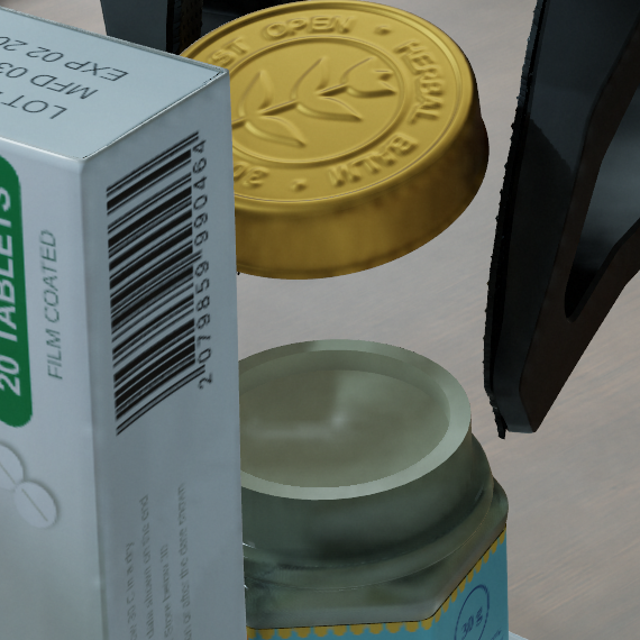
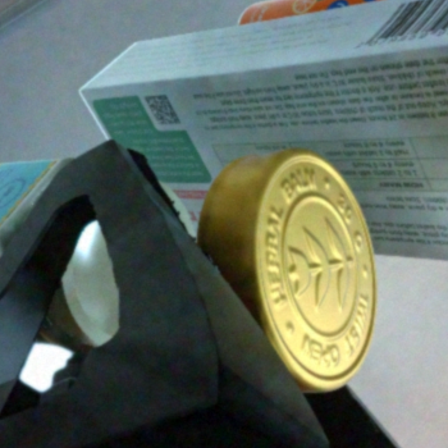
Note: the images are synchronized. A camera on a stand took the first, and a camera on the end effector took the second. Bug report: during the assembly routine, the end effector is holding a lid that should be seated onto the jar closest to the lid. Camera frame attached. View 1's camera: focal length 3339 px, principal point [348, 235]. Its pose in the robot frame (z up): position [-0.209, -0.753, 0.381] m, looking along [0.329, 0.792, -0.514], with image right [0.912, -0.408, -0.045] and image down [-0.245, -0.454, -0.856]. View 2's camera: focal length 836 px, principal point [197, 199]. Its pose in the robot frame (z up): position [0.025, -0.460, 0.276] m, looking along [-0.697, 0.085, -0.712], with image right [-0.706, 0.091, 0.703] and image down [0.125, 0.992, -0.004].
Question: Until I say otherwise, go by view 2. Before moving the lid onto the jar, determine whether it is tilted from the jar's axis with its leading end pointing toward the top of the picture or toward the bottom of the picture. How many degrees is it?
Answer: 10.1 degrees down

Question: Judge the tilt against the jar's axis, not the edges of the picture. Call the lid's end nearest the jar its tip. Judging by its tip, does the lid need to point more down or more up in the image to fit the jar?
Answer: up

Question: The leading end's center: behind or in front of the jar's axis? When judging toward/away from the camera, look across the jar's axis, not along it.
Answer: in front

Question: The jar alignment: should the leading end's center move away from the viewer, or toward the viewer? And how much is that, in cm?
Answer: 0.1 cm away

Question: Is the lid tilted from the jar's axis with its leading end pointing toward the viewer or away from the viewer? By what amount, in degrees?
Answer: 6.5 degrees toward

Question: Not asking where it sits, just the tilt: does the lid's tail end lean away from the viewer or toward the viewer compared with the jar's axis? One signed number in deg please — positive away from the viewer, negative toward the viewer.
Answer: 6.5

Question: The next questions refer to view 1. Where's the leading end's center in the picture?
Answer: [320, 166]

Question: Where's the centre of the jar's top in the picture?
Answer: [328, 416]

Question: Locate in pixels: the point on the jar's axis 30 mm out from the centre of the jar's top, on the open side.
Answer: [316, 208]

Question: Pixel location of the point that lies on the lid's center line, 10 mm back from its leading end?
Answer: [309, 101]

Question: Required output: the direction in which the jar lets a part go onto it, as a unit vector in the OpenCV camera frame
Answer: [0.04, 0.86, 0.51]

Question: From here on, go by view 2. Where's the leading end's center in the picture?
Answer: [269, 273]

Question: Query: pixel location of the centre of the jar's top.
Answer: [134, 262]

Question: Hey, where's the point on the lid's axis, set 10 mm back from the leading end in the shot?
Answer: [321, 266]

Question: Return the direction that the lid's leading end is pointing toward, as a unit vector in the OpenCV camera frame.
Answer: [-0.78, 0.16, 0.60]

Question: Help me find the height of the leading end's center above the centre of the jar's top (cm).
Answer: 3.6

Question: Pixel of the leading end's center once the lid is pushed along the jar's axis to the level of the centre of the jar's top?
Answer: [131, 262]

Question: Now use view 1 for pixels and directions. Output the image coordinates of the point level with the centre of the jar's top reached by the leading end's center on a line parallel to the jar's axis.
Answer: [334, 415]

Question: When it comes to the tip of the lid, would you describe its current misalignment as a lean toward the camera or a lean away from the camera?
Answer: Away

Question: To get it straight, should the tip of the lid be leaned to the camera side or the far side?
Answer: Lean it 11.0° to the camera side.
